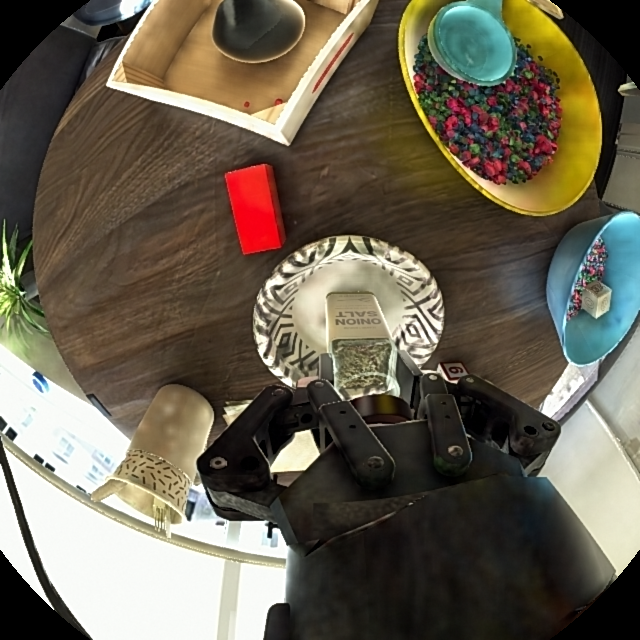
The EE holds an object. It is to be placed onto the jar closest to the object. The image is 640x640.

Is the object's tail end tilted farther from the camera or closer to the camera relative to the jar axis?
Farther
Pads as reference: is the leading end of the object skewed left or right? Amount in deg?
Unclear from this view: somewhere between 9° left and 39° right. I'd look again from closer, or from another side.
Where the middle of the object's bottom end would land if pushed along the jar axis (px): (367, 401)
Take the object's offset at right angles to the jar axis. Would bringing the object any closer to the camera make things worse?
No
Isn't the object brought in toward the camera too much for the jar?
No
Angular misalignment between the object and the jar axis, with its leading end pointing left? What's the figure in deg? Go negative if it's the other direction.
-2
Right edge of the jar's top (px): (400, 390)
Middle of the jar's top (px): (366, 397)
